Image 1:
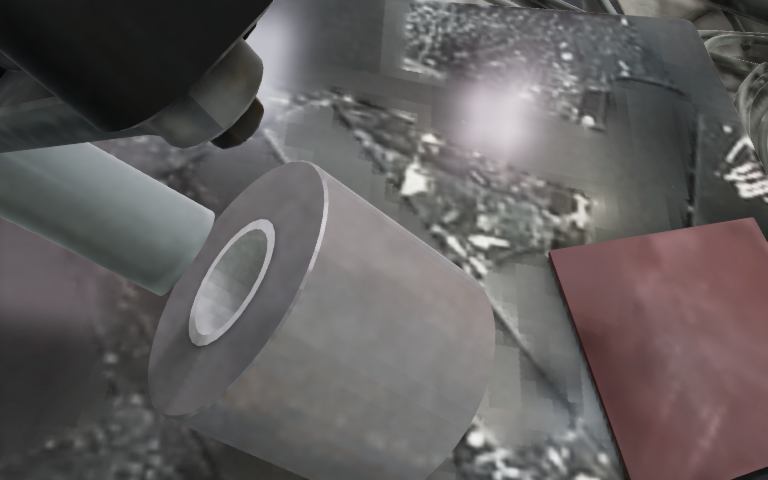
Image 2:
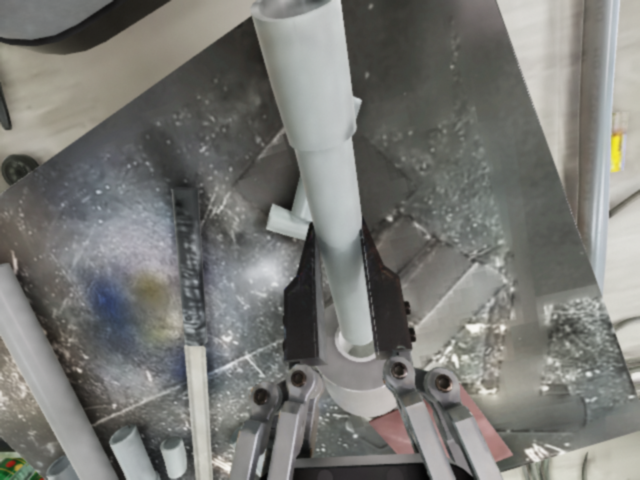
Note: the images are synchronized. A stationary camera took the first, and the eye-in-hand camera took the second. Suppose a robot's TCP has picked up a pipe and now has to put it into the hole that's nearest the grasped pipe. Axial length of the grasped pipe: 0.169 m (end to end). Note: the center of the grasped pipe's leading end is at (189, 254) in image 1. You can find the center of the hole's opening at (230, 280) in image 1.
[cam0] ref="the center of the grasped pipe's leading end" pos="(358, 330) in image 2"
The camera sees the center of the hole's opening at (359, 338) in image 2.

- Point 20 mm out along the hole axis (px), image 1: (154, 237)
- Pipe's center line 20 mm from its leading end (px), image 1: (104, 211)
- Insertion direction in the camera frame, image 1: [0.71, 0.49, 0.51]
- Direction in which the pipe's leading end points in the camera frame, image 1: [0.76, 0.46, 0.45]
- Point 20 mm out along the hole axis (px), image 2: (356, 323)
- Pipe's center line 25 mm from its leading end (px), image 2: (353, 307)
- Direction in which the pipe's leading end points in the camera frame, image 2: [0.18, 0.72, 0.67]
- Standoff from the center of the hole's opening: 11.7 mm
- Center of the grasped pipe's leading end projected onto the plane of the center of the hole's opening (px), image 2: (359, 339)
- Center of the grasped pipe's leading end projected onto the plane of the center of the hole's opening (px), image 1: (232, 279)
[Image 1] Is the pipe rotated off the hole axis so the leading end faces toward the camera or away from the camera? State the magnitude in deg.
4° toward
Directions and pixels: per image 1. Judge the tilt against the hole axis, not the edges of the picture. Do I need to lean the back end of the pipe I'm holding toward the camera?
Yes.
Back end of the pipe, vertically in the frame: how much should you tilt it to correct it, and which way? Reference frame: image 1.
2°, up
